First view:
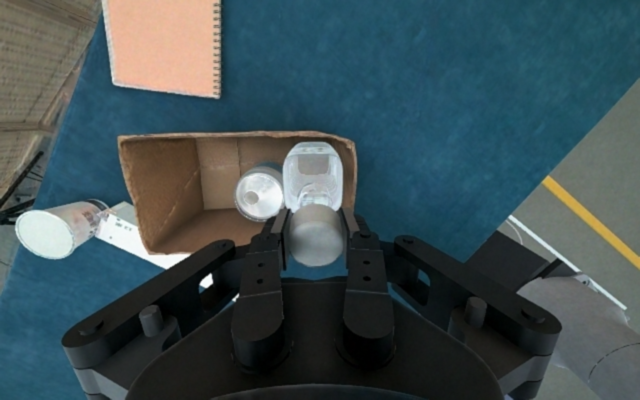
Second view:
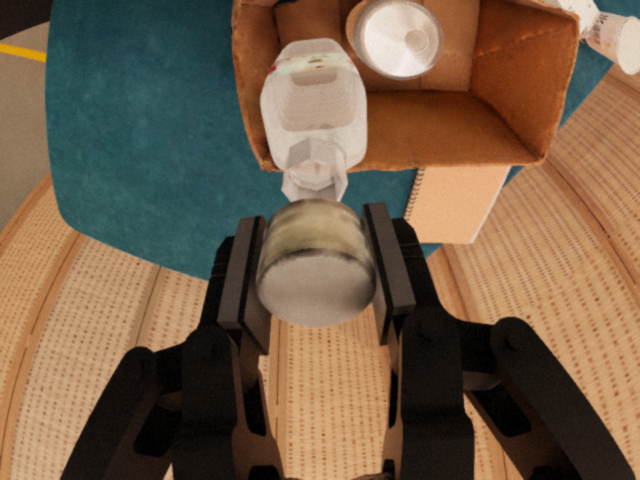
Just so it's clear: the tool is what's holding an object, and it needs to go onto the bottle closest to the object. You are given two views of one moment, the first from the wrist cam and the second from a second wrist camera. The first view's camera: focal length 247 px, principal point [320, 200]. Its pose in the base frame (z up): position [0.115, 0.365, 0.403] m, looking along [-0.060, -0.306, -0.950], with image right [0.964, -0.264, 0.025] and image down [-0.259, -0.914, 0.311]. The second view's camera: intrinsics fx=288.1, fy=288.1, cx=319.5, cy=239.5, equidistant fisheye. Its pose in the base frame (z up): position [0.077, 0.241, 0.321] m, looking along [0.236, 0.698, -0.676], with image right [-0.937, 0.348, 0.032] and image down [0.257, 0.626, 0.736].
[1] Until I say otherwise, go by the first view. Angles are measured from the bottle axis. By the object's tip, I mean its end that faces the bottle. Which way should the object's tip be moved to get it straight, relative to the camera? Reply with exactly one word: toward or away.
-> away
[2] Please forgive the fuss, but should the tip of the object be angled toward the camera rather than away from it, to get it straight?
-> No
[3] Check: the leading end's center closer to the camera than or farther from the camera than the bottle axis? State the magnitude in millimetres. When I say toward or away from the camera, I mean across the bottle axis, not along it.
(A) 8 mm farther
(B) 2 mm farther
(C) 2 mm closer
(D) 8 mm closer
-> B
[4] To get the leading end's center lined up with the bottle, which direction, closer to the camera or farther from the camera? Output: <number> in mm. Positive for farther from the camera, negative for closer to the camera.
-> -2
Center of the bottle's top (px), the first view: [315, 205]
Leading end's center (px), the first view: [315, 226]
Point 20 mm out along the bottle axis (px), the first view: [315, 215]
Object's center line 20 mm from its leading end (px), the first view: [315, 246]
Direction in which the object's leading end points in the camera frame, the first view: [-0.01, -0.46, 0.89]
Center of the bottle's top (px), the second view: [314, 186]
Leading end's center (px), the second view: [315, 242]
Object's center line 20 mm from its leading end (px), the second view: [316, 291]
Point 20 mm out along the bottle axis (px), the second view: [315, 221]
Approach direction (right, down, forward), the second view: [-0.03, -0.74, 0.68]
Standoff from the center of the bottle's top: 32 mm
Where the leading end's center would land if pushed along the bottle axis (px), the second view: [313, 181]
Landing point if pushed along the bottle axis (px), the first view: [315, 208]
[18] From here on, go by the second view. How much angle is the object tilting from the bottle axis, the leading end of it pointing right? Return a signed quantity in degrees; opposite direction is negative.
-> 0
